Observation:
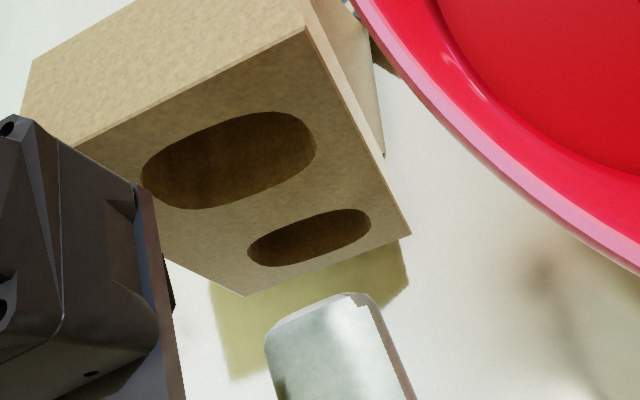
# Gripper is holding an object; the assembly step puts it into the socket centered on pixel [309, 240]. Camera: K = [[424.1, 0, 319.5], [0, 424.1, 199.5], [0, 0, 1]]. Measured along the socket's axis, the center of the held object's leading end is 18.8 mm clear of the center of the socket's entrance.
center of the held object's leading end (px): [314, 308]
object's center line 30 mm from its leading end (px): [343, 389]
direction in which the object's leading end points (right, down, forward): [-0.35, -0.84, 0.41]
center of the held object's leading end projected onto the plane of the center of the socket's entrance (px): [304, 264]

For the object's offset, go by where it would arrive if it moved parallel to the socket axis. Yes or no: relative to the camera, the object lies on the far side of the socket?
Yes

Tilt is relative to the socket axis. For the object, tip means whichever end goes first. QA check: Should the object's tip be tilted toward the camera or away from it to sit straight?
The tip should be tilted 8° away from the camera.

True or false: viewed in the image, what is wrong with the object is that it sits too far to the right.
False

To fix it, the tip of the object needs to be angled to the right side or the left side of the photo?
It needs to be angled to the right side.

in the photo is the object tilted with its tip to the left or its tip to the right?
left
